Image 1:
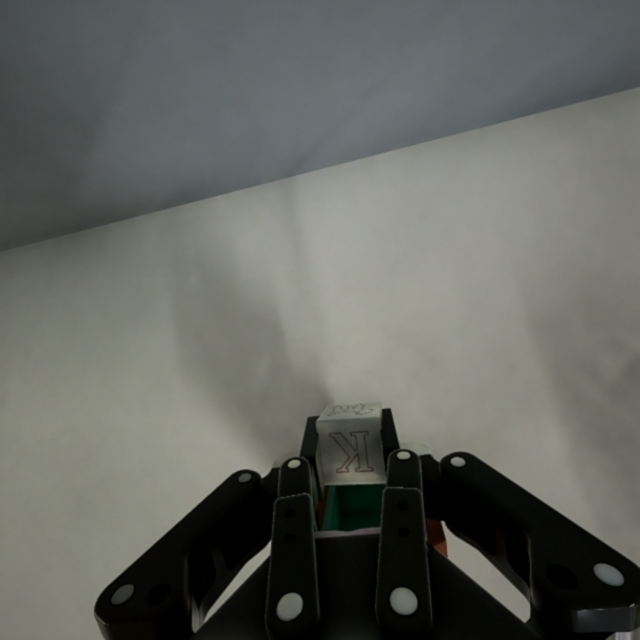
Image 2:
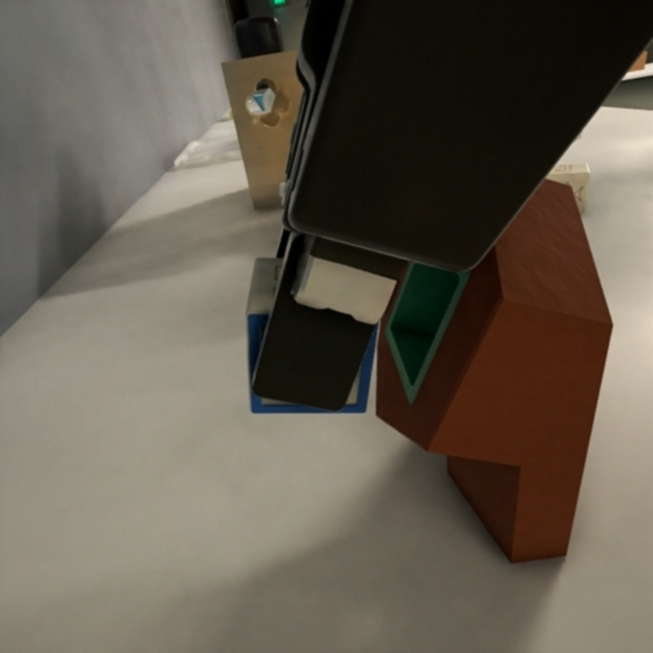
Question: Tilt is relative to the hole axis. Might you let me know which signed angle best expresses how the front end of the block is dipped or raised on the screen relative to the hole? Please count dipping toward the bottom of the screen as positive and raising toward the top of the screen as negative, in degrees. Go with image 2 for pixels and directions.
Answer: -11°

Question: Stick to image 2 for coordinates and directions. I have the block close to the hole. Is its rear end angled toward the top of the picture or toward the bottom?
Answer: Bottom

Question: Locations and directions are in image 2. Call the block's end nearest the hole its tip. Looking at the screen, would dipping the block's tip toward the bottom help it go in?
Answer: Yes

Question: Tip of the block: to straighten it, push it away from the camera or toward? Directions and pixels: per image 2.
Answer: Away

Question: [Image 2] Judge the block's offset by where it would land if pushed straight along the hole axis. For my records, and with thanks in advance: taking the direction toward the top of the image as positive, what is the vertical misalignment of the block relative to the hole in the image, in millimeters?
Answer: -9.9 mm

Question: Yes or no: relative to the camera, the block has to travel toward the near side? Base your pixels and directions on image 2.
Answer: Yes

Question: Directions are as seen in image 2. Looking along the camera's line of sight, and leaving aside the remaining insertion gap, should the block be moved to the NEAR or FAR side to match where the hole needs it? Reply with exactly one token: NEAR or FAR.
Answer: NEAR

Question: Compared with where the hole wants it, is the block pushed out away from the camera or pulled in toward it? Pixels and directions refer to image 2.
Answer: Pushed out
